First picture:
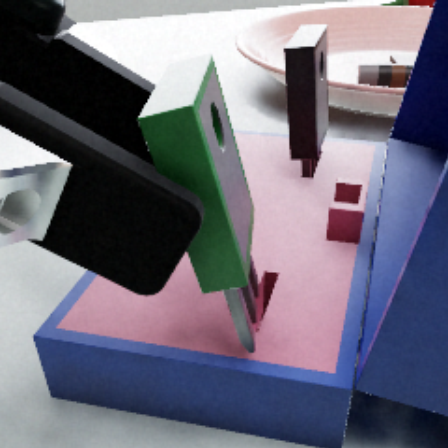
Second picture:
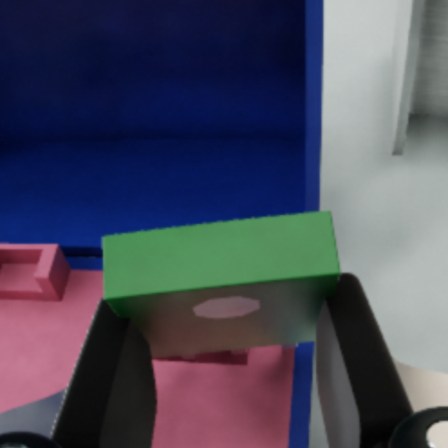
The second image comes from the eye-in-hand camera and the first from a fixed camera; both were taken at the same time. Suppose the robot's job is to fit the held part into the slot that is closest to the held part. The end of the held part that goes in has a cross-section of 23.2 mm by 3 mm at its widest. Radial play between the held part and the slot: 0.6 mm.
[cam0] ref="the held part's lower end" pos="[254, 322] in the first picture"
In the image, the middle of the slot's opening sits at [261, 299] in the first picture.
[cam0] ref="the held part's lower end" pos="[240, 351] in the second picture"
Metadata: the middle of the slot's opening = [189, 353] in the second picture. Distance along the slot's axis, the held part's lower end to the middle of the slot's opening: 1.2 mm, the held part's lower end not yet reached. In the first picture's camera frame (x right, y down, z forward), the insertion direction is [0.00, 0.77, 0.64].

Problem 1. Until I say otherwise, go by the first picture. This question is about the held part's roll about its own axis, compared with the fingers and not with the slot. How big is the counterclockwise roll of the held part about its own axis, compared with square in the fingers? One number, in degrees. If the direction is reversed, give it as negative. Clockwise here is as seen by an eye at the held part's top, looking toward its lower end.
2
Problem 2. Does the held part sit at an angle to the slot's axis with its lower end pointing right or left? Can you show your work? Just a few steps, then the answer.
Lower end at [254, 322]
50 mm back along its center line: [185, 105]
If it were straight, that would be at [257, 96]
The difference has a component of 72.5 px left
At about 5.73 px/mm, that's 72.5 / 5.73 = 12.7 mm
Its top leans asin(12.7 / 50) = 15° that way, so its lower end points right
Answer: Right
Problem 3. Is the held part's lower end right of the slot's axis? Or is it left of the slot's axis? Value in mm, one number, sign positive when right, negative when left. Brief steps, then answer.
Lower end at [254, 322], slot at [261, 299]
Gap along the axis ≈ 1.2 mm
Pushed straight in, it lands at [254, 326]
Its miss has a component of 6.6 px left
Scale that way ≈ 4.22 px/mm
Offset = 6.6 / 4.22 = 1.6 mm
Answer: -1.6
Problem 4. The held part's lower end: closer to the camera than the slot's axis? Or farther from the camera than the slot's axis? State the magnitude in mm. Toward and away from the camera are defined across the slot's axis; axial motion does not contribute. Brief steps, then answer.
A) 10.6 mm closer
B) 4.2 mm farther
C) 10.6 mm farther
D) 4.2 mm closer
The first picture: lower end at [254, 322], slot at [261, 299]
The second picture: lower end at [240, 351], slot at [189, 353]
Let g be the gap along the axis, d the offset away from the first picture's camera, and s the offset to the right in the first picture
s ≈ -1.6 mm
In the first picture it looks -5.3 mm out along the axis: 0.81 g + 0.59 d = -5.3
In the second picture it looks 10.1 mm across the axis (right is positive): -0.98 d + 0.2 s = 10.1
Solving: g = 1.2 mm, d = -10.6 mm
Answer: A
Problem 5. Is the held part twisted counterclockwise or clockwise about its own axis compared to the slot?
Counterclockwise
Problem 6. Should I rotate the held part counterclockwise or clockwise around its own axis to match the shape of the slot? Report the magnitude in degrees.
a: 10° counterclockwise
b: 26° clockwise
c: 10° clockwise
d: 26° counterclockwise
c
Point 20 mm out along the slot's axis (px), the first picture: [263, 226]
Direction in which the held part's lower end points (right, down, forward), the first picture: [0.25, 0.75, 0.61]
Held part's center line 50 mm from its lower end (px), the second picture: [220, 264]
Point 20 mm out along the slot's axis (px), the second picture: [173, 303]
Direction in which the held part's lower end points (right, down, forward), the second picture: [0.04, 0.28, 0.96]
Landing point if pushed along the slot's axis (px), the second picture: [240, 353]
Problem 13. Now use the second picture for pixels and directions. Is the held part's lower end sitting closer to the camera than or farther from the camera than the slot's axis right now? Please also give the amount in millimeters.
Closer, 2.9 mm
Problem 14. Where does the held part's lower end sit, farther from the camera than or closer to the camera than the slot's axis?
Closer
